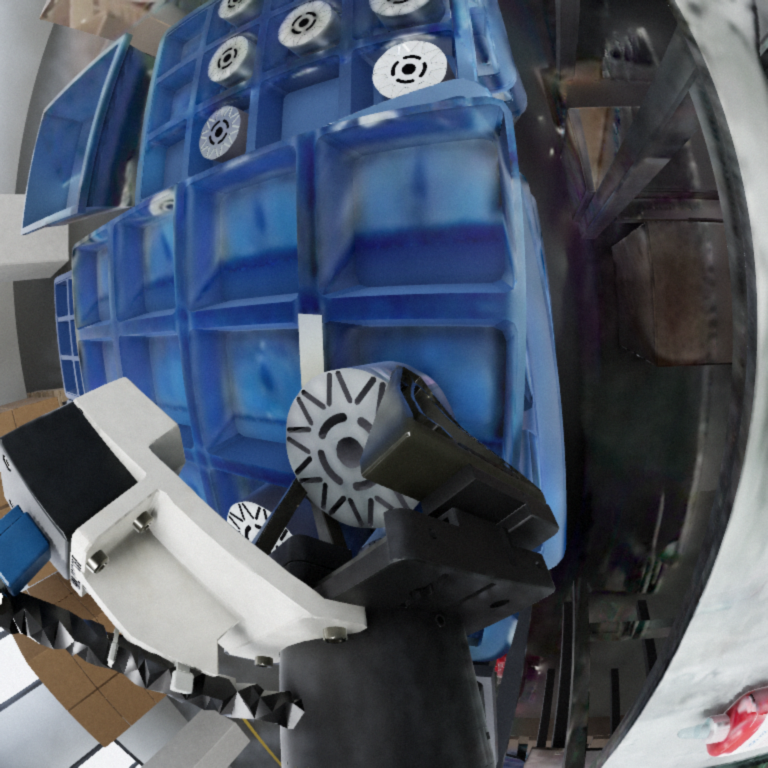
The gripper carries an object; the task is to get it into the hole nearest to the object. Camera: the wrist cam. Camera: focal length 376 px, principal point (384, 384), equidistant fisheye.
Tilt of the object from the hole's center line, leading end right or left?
right
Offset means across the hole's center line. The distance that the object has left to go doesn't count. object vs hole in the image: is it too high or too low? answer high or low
low
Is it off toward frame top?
No
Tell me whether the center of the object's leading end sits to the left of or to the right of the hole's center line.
left
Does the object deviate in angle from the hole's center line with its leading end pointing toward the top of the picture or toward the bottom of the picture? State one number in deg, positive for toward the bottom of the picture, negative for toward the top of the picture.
5
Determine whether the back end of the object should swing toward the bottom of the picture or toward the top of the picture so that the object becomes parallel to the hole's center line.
down
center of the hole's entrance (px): (413, 413)
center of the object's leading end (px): (389, 431)
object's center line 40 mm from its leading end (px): (350, 452)
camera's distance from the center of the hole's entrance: 20.2 cm
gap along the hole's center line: 8 mm
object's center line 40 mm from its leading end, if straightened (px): (356, 460)
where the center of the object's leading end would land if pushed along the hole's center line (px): (394, 426)
